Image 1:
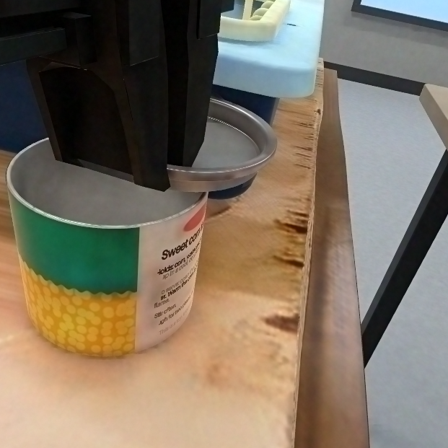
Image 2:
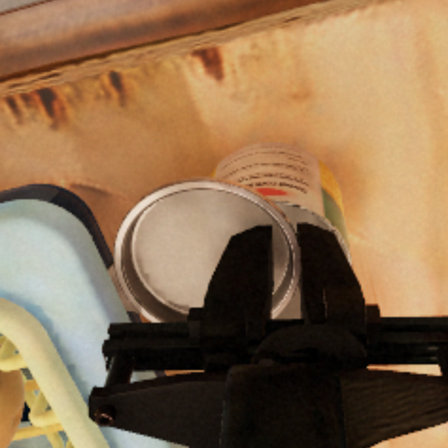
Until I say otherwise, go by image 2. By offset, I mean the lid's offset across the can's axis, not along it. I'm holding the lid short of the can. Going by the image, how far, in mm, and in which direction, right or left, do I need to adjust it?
21.3 mm, right
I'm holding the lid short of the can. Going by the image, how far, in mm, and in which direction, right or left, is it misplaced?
21.3 mm, left
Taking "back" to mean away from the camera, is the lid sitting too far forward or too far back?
too far forward
